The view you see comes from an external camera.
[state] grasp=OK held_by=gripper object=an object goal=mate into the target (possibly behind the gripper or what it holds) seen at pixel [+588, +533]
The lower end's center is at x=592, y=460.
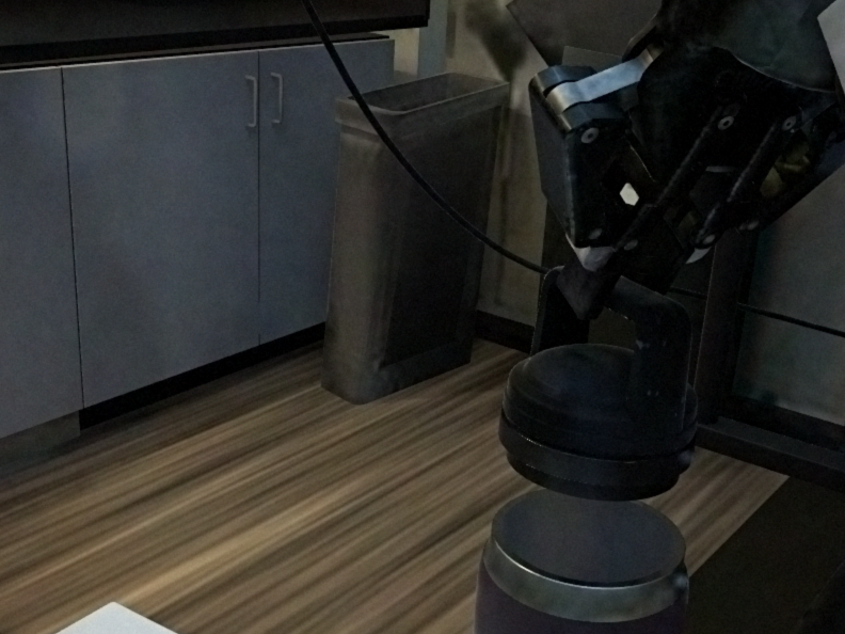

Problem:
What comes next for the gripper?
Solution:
Swing the object's rear end 2° closer to the camera, pivoting on its lower end. Move the object 0.19 cm right and 0.87 cm closer to the camera. Then guide it straight in.
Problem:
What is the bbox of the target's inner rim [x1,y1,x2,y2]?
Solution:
[501, 491, 675, 582]
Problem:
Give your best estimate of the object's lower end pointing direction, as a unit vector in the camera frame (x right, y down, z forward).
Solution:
[-0.10, 0.93, 0.34]
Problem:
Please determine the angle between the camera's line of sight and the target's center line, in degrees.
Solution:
60°
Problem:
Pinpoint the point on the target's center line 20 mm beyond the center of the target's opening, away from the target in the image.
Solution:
x=593, y=489
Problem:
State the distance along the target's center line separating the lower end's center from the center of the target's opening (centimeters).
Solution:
2.81 cm
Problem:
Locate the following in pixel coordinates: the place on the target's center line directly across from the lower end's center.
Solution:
x=596, y=471
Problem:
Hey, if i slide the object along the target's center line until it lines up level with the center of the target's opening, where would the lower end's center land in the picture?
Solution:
x=585, y=522
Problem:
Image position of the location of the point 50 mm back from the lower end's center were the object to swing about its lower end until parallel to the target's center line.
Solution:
x=606, y=344
